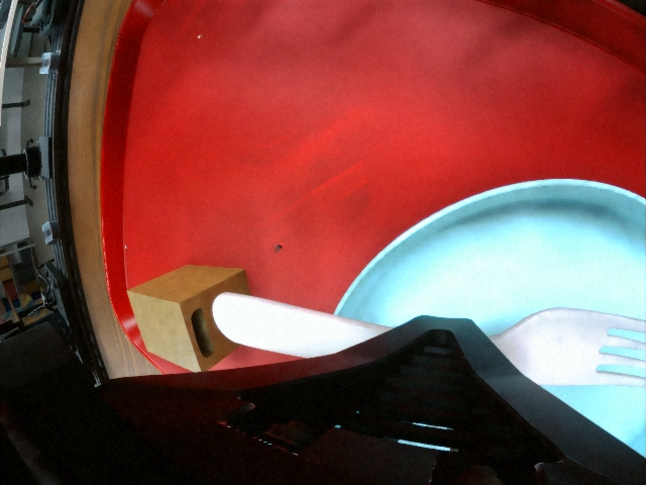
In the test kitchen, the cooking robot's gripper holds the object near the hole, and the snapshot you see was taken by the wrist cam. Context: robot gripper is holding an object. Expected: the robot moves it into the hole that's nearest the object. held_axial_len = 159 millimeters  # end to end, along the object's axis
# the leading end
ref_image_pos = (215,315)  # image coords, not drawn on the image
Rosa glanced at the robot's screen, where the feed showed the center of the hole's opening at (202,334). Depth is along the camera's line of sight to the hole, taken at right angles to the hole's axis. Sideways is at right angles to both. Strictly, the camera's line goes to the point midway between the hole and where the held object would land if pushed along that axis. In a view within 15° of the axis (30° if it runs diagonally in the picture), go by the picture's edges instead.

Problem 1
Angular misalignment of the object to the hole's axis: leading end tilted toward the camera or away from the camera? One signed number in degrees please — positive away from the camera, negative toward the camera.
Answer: 1

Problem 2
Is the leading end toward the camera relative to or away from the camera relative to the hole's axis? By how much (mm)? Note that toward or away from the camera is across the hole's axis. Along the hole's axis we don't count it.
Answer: 10.6 mm toward

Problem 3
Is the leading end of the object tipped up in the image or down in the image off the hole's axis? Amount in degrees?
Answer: 0°
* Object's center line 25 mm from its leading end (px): (261,324)
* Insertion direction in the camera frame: [-0.89, 0.01, 0.46]
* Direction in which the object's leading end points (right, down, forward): [-0.88, 0.00, 0.47]
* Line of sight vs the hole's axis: 42°
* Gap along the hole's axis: 17.2 mm
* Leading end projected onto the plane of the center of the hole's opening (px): (190,309)
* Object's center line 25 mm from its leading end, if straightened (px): (261,324)
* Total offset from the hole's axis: 14.6 mm
